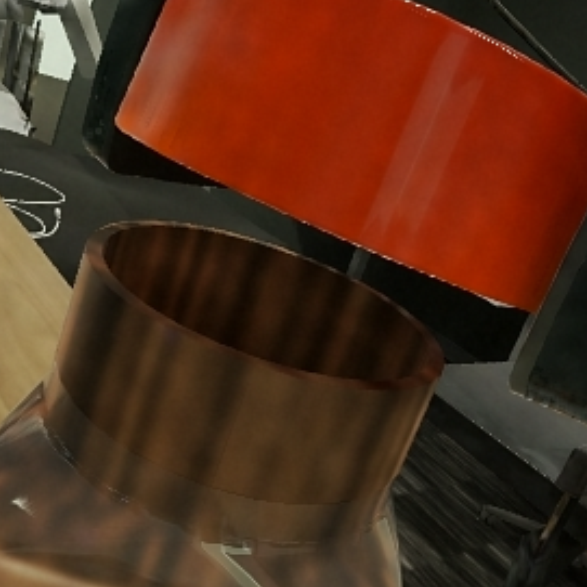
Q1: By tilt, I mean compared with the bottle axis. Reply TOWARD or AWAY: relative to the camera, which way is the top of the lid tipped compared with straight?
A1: AWAY
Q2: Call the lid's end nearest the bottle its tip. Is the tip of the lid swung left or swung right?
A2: It's swung left.
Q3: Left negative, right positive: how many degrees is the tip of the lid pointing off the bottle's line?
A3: -3°
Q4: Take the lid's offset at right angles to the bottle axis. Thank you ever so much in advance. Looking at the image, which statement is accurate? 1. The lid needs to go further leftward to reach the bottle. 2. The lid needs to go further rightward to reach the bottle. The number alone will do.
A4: 1
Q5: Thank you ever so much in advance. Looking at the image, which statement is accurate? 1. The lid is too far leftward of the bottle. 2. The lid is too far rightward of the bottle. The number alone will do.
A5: 2
